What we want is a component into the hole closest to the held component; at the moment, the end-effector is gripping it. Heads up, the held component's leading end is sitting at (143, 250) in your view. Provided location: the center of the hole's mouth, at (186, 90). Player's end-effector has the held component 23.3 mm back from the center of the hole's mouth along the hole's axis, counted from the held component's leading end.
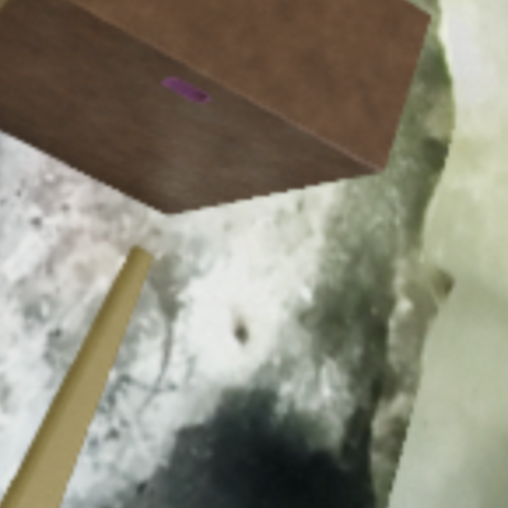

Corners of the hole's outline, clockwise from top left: (162, 83), (175, 77), (210, 96), (197, 102)
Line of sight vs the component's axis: 75°
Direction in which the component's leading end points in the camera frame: [0.39, -0.82, 0.42]
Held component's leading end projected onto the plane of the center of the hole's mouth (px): (210, 78)

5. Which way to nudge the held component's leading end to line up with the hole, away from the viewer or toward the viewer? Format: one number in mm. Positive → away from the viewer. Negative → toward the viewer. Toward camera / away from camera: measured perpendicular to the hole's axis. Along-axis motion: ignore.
7

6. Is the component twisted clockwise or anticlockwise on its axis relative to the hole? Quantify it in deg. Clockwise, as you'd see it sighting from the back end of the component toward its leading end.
Hard to tell from this view: probably between 28° clockwise and 17° anticlockwise. I'd look again from closer, or from another side.

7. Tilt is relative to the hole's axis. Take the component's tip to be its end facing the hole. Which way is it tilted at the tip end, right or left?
right

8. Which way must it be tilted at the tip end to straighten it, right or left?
left
